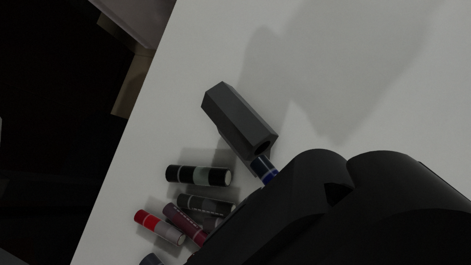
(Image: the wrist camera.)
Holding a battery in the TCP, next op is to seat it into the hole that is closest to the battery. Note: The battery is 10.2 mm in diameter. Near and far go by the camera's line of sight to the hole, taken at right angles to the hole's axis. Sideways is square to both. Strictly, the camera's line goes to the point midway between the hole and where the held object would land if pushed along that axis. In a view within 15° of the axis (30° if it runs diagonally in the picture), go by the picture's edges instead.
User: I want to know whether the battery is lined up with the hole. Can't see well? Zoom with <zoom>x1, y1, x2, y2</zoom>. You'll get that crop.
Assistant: <zoom>200, 110, 300, 210</zoom>
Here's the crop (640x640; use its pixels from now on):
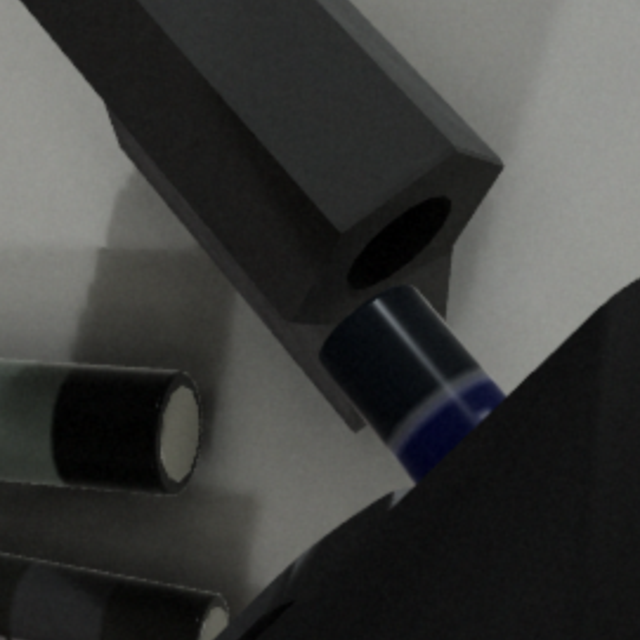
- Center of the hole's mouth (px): (399, 243)
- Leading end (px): (357, 314)
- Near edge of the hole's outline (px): (385, 225)
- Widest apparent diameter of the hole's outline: 133 px
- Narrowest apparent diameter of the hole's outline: 42 px
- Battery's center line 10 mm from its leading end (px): (432, 404)
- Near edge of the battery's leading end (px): (344, 300)
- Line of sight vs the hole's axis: 71.7 degrees
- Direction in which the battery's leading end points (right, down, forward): [-0.58, -0.70, 0.42]
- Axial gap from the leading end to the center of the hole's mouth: 3.1 mm
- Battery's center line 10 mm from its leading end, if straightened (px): (433, 403)
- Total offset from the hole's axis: 7.1 mm
